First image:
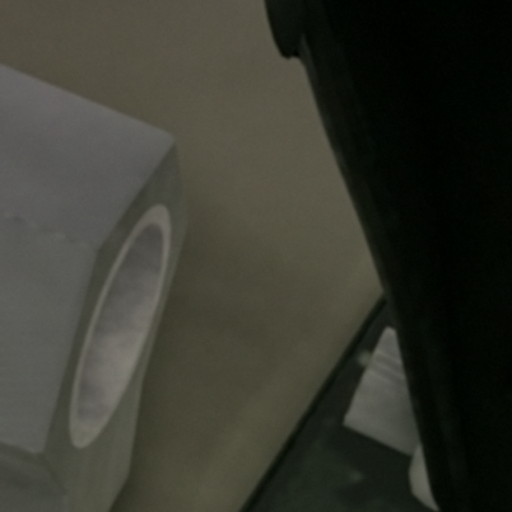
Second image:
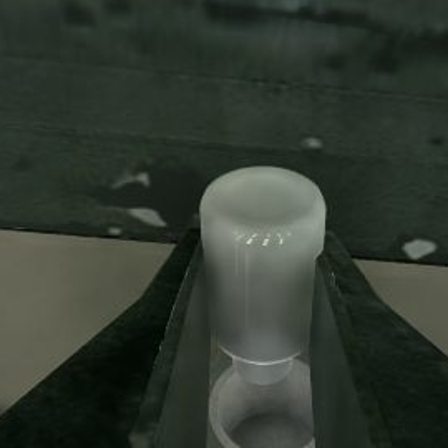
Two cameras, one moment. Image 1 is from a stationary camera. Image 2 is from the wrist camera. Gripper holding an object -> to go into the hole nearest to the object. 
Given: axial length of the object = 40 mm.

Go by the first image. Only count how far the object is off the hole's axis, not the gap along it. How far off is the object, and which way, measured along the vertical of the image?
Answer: 4.5 mm toward the top

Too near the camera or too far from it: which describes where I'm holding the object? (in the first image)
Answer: Too near the camera.

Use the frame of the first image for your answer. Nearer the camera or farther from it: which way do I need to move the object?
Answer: Farther from it.

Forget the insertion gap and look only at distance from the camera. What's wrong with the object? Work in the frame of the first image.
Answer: Too close to the camera.

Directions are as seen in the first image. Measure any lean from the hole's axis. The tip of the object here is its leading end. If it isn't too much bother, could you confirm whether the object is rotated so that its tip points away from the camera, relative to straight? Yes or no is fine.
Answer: No

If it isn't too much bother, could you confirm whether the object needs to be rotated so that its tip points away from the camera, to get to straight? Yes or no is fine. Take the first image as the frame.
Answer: Yes

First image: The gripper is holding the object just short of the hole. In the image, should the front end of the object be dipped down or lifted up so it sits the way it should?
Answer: down

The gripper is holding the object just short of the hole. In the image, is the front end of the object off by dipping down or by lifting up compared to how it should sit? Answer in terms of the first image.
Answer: up

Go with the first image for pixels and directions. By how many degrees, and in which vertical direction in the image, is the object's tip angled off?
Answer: 4.7° up
